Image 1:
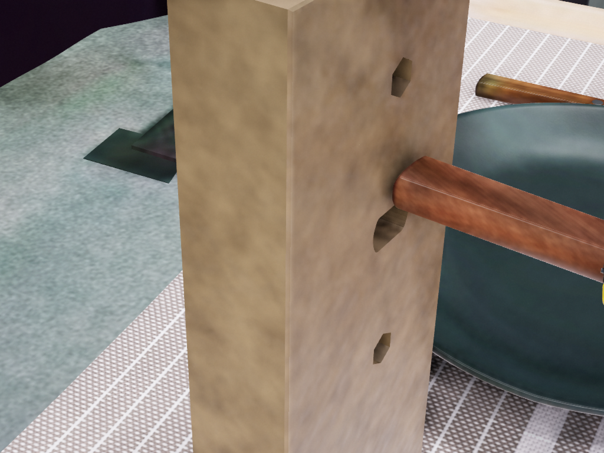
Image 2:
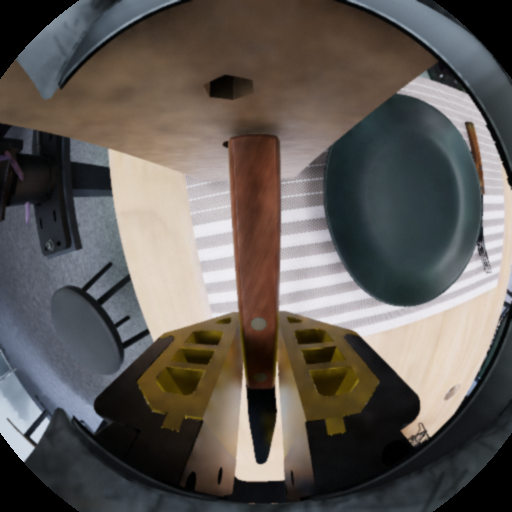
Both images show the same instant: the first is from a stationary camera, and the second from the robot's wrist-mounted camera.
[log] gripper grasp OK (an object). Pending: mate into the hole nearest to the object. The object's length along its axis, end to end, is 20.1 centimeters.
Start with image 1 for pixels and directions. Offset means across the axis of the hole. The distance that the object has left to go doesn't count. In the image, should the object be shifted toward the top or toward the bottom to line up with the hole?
Toward the bottom
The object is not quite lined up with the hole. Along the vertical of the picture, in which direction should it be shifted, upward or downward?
Downward
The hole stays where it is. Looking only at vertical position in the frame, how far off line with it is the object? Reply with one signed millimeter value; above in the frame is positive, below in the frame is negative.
+11.9 mm
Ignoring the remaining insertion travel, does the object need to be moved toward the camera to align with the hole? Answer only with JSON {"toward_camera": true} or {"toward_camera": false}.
{"toward_camera": false}
